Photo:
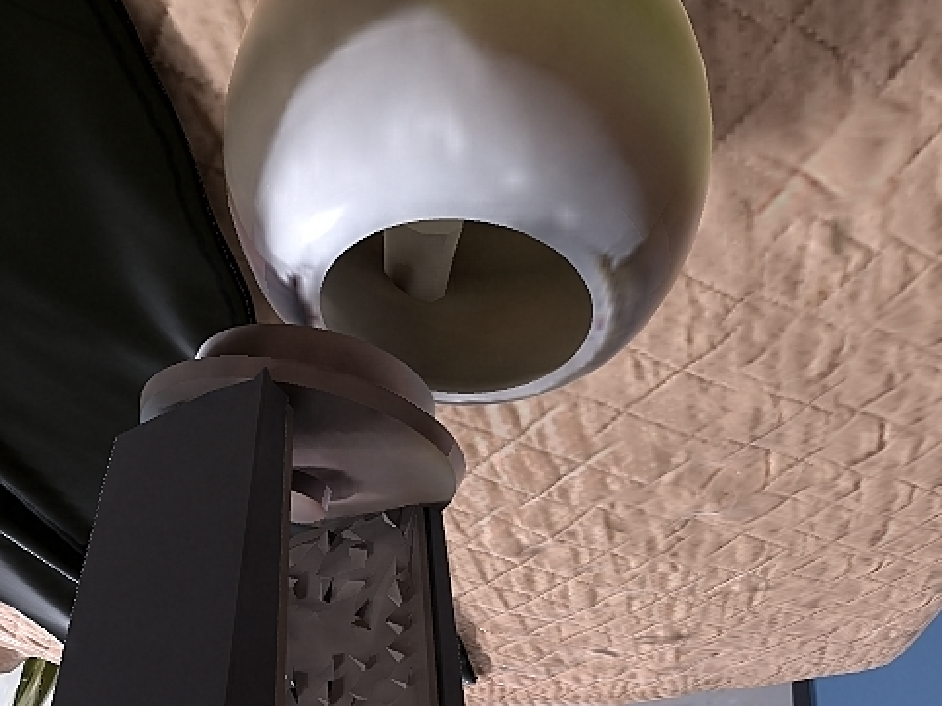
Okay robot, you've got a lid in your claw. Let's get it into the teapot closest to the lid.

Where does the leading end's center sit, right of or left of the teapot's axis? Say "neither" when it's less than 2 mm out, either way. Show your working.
Leading end at (313, 395), teapot at (455, 316)
Gap along the axis ≈ 11.5 mm
Pushed straight in, it lands at (326, 332)
Its miss has a component of 124.9 px left
Scale that way ≈ 6.8 px/mm
Offset = 124.9 / 6.8 = 18.4 mm
=> Left
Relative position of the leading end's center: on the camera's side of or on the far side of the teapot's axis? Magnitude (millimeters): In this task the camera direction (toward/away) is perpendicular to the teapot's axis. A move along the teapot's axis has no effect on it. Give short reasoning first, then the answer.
Leading end at (313, 395), teapot at (455, 316)
Gap along the axis ≈ 11.5 mm
Pushed straight in, it lands at (326, 332)
Its miss has a component of 34.1 px away from the camera
Scale that way ≈ 4.16 px/mm
Offset = 34.1 / 4.16 = 8.2 mm
=> 8.2 mm to the far side
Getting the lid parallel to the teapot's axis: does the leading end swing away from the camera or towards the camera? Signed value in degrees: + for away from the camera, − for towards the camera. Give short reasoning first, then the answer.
Leading end at (313, 395)
10 mm back along its center line: (297, 456)
If it were straight, that would be at (300, 455)
The difference has a component of 1.8 px away from the camera
At about 3.45 px/mm, that's 1.8 / 3.45 = 0.5 mm
Its rear end leans asin(0.5 / 10) = 3° that way, so its leading end points towards the camera
=> 3
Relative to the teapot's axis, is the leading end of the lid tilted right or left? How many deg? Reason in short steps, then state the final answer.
Leading end at (313, 395)
10 mm back along its center line: (297, 456)
If it were straight, that would be at (300, 455)
The difference has a component of 3.0 px left
At about 7.3 px/mm, that's 3.0 / 7.3 = 0.4 mm
Its rear end leans asin(0.4 / 10) = 2° that way, so its leading end points right
=> 2° right
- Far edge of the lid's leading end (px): (312, 449)
